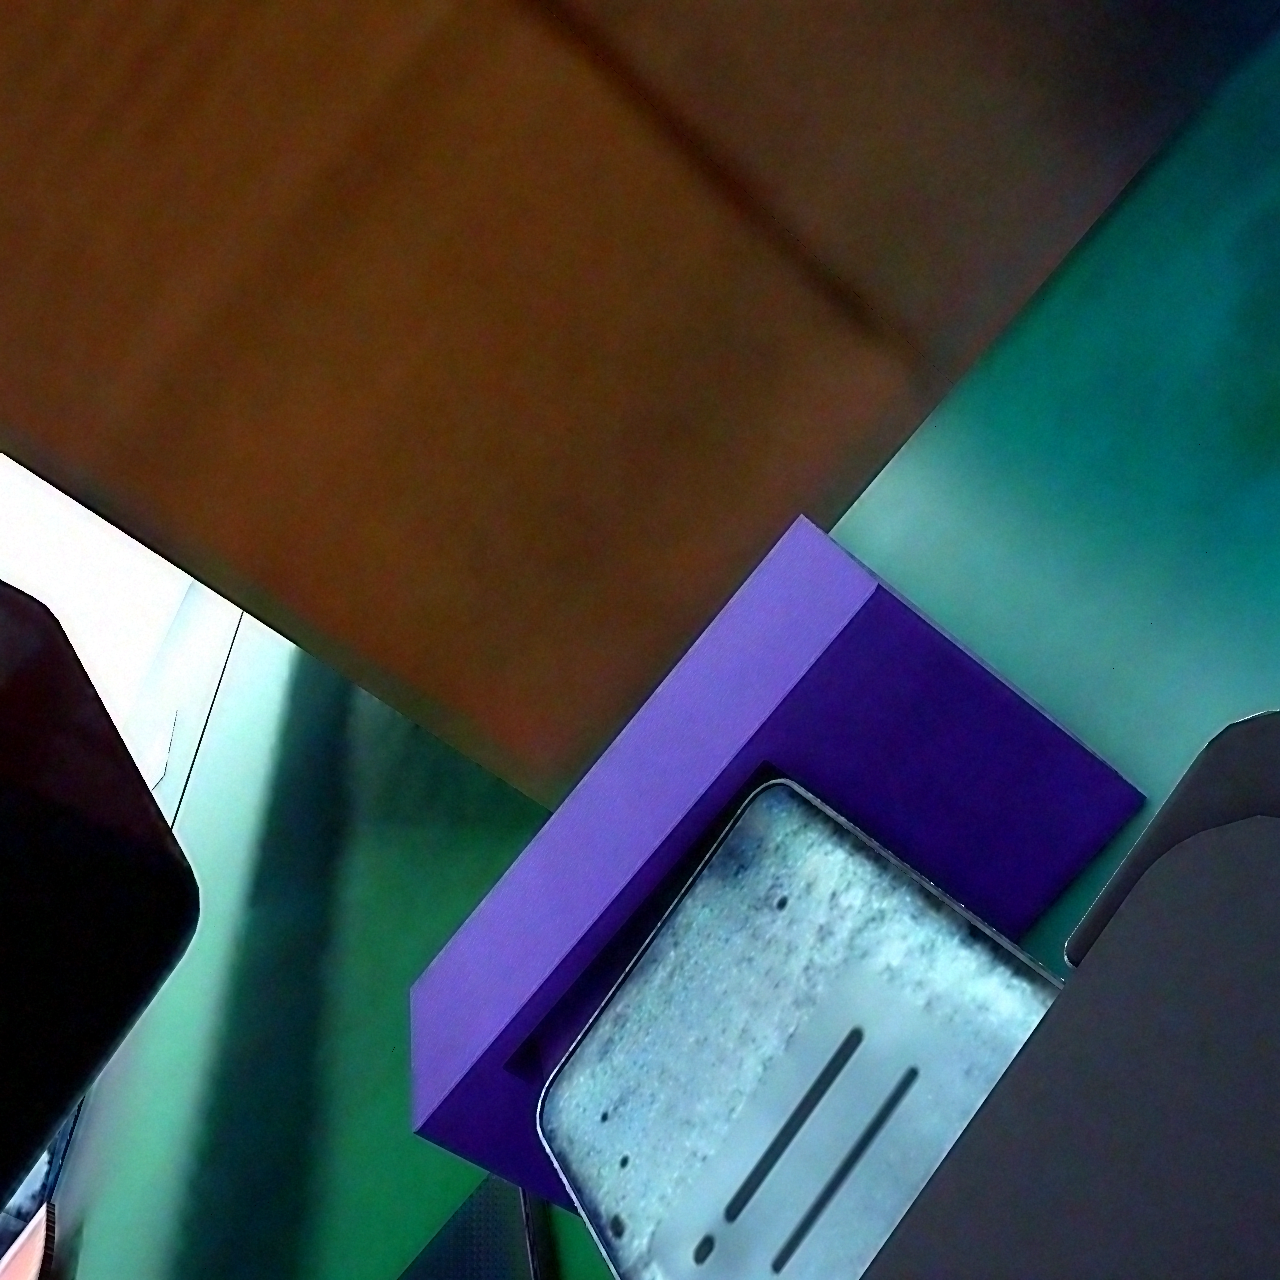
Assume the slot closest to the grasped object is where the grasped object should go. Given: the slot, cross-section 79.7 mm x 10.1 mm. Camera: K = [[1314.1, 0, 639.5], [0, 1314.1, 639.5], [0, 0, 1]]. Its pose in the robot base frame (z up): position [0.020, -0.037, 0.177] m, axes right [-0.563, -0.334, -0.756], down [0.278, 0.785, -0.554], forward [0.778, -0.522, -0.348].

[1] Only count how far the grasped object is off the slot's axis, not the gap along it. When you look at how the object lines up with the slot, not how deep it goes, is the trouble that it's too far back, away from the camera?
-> No

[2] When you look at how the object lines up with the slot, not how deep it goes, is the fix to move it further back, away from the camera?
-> Yes

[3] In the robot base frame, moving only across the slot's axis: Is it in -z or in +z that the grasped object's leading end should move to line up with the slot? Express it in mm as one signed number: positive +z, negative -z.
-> -1

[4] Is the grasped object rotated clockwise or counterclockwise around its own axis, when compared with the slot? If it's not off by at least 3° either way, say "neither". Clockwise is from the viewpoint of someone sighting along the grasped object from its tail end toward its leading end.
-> neither

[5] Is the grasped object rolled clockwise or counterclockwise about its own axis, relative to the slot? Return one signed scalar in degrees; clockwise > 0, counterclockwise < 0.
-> 1

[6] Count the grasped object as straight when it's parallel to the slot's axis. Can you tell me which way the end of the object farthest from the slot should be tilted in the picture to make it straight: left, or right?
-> Left

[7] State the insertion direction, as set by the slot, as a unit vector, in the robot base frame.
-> [0.72, -0.70, 0.00]

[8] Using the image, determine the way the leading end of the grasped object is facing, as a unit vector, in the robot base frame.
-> [0.83, -0.54, 0.14]
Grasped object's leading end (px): [661, 945]
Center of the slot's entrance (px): [649, 930]
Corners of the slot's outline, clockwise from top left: [764, 758], [804, 786], [542, 1090], [500, 1068]
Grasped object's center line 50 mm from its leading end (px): [797, 1105]
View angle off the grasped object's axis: 38°
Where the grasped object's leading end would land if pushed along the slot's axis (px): [652, 918]
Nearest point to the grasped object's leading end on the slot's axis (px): [658, 957]
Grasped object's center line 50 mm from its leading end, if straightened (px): [724, 1136]
